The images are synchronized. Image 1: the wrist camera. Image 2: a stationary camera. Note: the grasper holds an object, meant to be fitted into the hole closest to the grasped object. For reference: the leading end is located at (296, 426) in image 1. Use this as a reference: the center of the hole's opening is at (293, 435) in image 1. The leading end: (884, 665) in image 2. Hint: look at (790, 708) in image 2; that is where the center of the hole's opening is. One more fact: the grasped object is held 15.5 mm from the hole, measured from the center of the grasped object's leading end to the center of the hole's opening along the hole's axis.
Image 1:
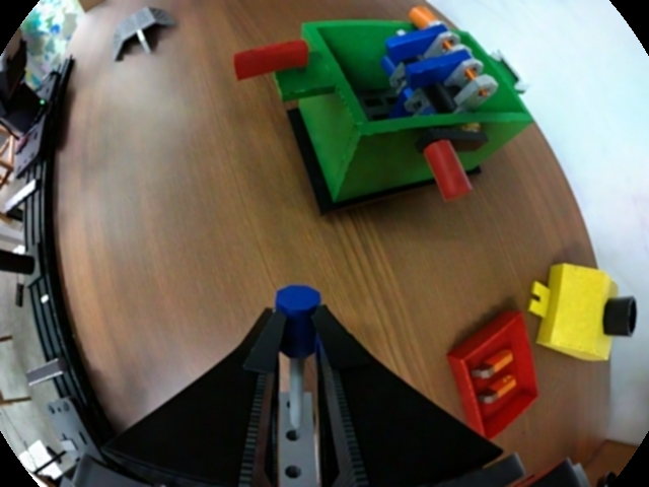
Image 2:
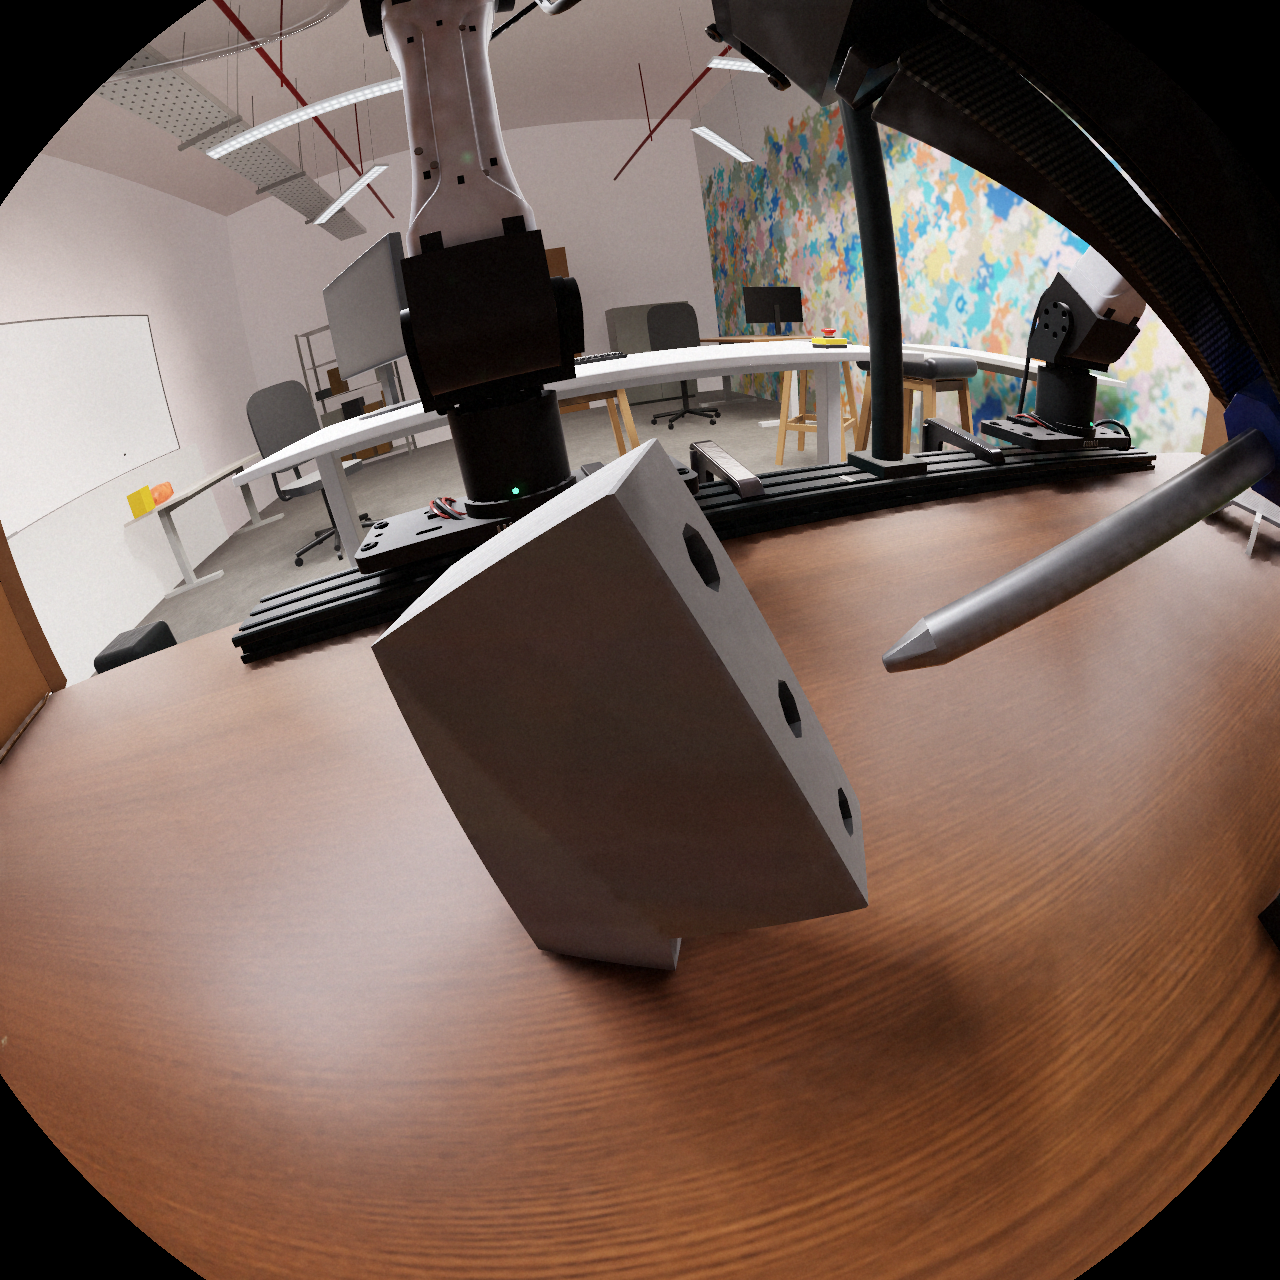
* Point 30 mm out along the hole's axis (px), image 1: (292, 407)
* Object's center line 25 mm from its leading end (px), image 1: (296, 404)
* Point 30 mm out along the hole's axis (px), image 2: (982, 636)
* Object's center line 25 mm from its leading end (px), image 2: (1046, 582)
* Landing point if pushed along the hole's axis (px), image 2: (781, 702)
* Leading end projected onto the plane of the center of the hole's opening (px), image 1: (297, 439)

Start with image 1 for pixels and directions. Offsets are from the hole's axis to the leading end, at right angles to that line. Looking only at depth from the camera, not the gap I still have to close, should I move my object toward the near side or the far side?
Toward the far side.

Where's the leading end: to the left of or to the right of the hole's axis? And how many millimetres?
2.3 mm right
